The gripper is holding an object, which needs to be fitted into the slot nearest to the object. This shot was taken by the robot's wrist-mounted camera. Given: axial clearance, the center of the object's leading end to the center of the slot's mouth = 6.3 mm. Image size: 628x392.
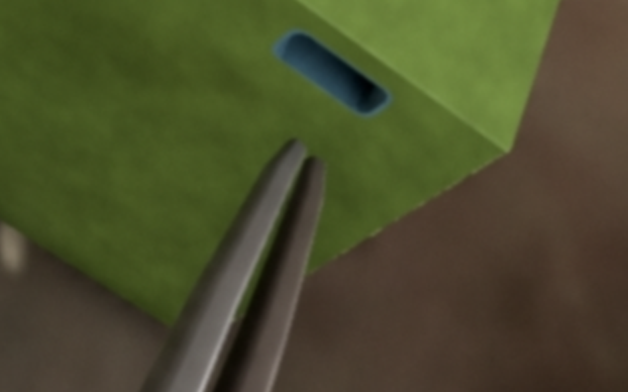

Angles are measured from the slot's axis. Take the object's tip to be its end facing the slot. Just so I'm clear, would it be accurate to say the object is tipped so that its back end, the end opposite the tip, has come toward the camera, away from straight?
No

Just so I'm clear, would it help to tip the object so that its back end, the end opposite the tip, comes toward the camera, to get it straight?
Yes

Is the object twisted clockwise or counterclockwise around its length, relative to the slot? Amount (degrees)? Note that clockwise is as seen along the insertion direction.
clockwise, 9°

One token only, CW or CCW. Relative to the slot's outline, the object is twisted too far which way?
CW

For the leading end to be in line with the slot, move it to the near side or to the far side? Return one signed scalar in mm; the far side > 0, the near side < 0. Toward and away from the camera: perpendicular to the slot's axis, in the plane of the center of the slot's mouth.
-8.0

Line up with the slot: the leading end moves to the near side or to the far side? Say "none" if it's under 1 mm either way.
near side

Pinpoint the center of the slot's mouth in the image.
(332,74)

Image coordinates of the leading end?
(306,152)

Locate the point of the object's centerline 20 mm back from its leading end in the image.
(252,285)

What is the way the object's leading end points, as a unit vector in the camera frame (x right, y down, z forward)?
[0.30, -0.81, 0.50]

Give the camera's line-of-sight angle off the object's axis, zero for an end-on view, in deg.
56°

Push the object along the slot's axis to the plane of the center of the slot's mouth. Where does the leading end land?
(321,113)

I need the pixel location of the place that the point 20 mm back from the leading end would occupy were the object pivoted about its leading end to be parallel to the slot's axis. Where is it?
(253,283)
